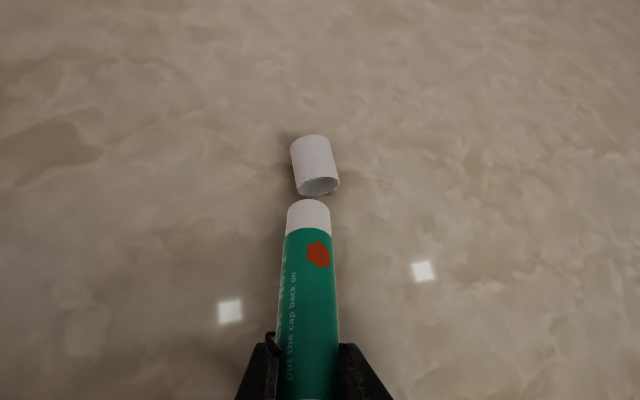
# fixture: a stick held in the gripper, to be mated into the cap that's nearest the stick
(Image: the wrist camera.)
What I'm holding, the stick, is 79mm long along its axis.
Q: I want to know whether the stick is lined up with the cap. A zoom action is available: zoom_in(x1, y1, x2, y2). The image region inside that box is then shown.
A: zoom_in(170, 130, 400, 360)
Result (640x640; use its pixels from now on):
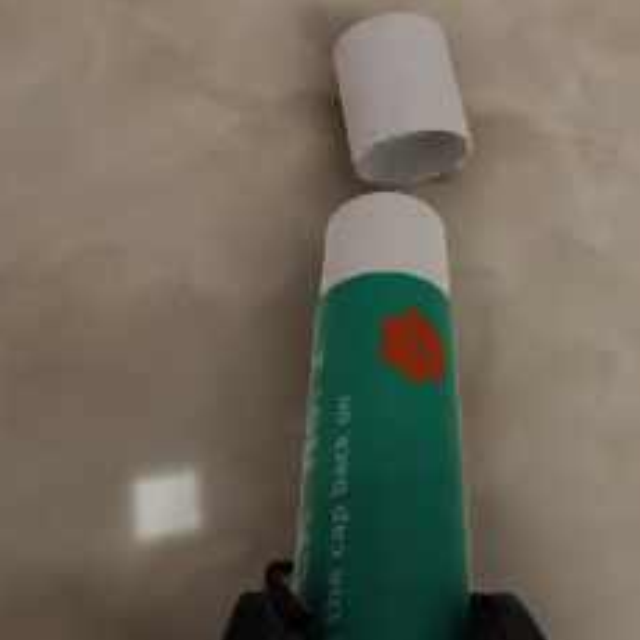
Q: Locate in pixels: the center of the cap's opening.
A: [413, 157]
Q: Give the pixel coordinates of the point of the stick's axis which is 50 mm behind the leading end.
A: [383, 566]
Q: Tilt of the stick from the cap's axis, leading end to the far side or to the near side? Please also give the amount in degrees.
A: far side, 25°
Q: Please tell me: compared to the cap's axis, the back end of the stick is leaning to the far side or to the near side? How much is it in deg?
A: near side, 25°
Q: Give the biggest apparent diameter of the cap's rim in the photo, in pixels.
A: 114 px
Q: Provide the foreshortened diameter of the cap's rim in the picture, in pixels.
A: 47 px
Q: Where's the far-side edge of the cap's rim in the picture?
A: [416, 179]
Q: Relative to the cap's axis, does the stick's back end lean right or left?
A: left
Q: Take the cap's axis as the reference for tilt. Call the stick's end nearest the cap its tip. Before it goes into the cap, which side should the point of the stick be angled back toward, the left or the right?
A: It should be angled back toward the left.
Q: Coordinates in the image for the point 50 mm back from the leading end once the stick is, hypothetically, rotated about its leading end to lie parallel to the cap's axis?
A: [456, 588]
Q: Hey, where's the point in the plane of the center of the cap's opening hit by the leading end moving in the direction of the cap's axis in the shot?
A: [371, 157]
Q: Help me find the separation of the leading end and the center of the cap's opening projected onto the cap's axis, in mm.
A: 12.8 mm
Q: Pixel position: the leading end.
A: [385, 232]
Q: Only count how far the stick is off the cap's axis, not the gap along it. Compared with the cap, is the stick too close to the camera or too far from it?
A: Too close
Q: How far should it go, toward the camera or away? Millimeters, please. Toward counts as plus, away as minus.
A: -3.2 mm
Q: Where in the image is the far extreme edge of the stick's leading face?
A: [391, 271]
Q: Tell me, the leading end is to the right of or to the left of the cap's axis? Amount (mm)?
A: left, 6.6 mm
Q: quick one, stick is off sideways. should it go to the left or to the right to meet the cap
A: to the right
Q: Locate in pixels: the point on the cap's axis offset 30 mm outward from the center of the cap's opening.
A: [452, 337]
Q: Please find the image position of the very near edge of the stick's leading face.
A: [379, 190]
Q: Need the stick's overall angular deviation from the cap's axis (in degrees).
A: 26°
